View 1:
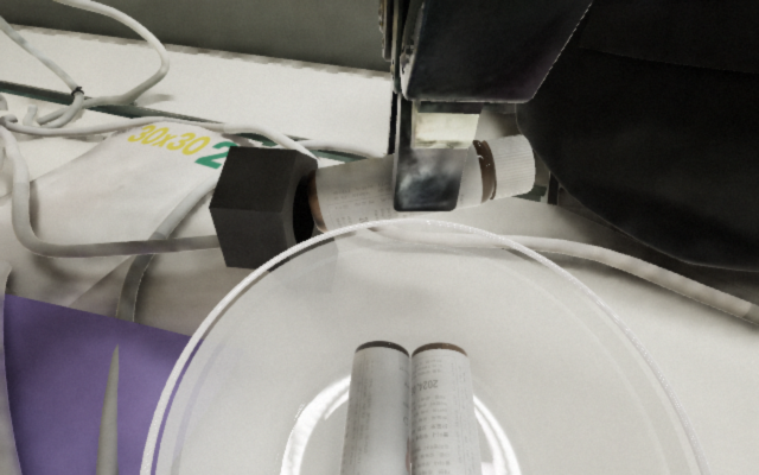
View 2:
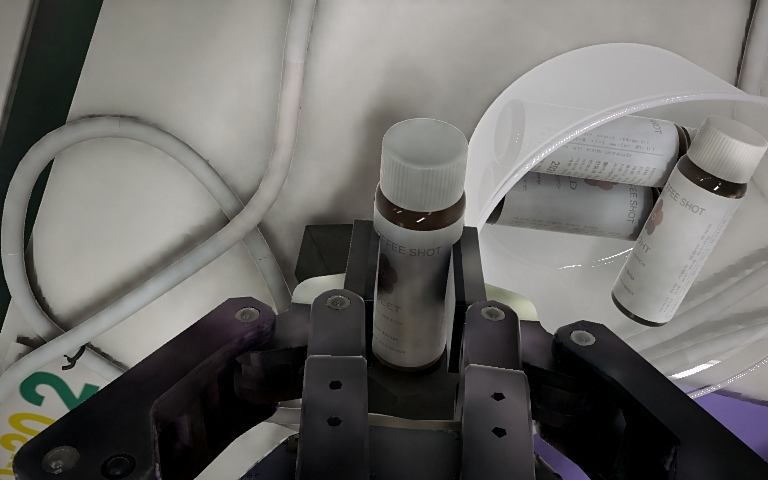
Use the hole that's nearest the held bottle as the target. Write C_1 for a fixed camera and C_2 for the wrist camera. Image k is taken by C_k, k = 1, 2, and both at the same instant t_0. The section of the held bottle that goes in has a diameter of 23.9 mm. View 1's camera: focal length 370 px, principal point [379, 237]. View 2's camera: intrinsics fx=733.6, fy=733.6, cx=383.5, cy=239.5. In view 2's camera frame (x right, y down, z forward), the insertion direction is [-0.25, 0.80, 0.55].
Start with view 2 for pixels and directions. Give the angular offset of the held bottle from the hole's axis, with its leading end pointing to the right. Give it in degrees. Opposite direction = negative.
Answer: 9

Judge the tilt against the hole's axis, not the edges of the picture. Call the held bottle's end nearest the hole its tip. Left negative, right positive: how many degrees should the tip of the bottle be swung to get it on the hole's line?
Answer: -9°

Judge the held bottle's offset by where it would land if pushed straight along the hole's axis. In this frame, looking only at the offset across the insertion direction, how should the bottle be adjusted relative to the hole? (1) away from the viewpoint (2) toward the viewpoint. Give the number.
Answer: 1

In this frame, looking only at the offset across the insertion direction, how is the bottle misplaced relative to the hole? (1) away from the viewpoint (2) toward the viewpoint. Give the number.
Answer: 2

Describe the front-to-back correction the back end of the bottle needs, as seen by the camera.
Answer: Leaning away from the camera

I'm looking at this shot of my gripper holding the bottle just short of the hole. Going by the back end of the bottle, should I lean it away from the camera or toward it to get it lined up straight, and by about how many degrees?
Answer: Away from the camera, 12°

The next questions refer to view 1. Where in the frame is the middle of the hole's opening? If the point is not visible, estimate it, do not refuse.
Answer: [305, 211]

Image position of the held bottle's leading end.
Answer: [314, 202]

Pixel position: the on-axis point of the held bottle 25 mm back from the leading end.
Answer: [380, 189]

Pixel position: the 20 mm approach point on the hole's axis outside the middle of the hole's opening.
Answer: [357, 215]

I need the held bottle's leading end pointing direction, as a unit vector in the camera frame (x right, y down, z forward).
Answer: [-0.98, 0.18, 0.05]

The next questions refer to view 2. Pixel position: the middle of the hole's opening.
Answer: [405, 343]

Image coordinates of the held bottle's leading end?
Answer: [407, 343]

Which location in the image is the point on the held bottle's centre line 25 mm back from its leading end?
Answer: [412, 289]

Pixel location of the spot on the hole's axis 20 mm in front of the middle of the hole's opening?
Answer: [422, 297]

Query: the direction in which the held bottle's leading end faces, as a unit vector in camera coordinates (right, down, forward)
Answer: [-0.04, 0.73, 0.69]

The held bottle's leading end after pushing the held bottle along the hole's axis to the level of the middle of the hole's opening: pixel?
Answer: [403, 352]

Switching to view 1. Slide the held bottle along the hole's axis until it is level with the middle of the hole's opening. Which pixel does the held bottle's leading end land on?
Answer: [304, 201]
